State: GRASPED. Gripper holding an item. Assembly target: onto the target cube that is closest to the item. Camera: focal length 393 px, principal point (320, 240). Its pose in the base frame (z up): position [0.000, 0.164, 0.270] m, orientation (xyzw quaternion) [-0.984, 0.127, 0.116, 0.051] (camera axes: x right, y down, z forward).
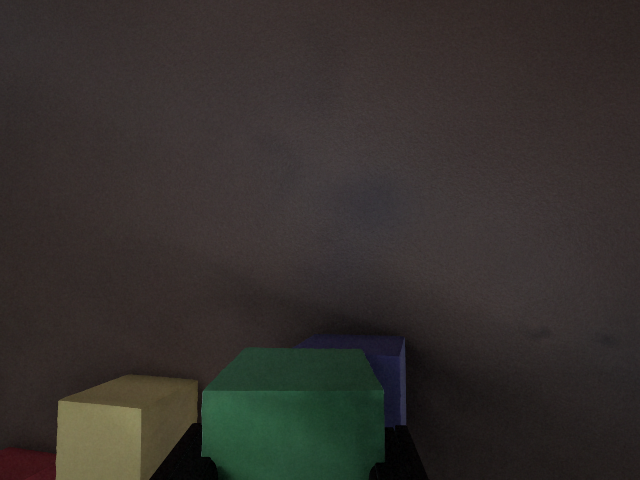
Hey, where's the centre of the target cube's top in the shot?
(341, 413)
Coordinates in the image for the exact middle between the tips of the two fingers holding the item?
(299, 443)
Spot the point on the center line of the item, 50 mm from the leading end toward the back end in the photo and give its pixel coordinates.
(295, 465)
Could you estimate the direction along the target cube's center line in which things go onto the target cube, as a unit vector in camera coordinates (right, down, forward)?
[0.24, 0.07, 0.97]
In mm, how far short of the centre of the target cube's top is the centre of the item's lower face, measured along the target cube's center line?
13.5 mm
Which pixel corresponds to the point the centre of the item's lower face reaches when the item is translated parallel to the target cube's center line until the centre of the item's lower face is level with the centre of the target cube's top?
(310, 399)
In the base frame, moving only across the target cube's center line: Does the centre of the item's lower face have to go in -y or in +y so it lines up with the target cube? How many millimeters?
-y, 9.2 mm
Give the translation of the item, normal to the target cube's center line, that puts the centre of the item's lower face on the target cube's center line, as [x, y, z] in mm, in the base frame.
[13.9, -9.2, 0.0]
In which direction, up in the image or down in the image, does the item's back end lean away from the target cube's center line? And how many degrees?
down, 2.1 degrees
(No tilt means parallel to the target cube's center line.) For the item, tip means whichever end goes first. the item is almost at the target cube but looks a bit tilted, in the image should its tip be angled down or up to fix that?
its tip should be angled down.
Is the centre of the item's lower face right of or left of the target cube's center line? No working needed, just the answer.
left
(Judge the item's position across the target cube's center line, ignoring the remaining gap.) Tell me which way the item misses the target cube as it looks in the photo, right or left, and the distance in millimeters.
Left, 15.7 millimeters
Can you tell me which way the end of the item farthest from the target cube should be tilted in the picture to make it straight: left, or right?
Left
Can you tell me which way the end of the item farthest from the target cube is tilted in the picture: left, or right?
Right
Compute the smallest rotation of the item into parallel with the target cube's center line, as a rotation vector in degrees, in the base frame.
[-5, -12, 0]
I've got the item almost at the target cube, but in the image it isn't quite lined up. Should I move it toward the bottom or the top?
bottom
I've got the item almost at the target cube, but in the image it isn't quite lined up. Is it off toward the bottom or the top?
top
